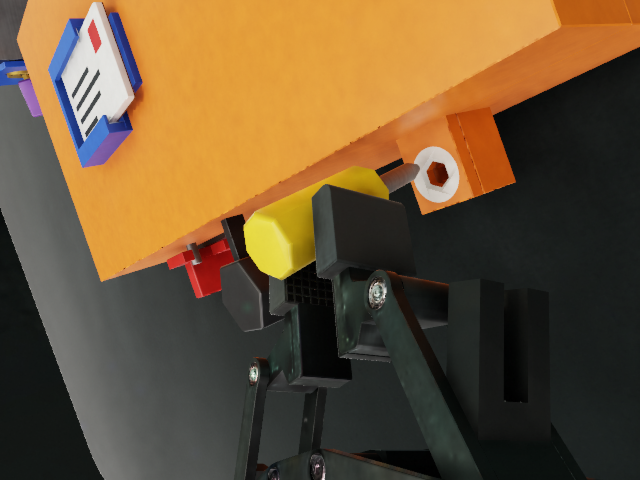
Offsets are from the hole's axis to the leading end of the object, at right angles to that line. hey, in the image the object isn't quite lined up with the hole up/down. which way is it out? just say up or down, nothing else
up
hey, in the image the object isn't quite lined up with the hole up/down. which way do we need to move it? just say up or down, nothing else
down
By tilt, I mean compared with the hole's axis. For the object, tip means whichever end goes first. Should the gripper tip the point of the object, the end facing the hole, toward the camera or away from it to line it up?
Toward the camera
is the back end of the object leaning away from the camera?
no
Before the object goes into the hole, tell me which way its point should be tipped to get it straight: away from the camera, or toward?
Toward
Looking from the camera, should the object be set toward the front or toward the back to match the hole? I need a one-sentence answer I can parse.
It should be set toward the front.
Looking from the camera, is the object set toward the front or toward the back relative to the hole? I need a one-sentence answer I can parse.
It is set toward the back.
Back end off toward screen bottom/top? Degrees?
Toward screen bottom, 7.6°
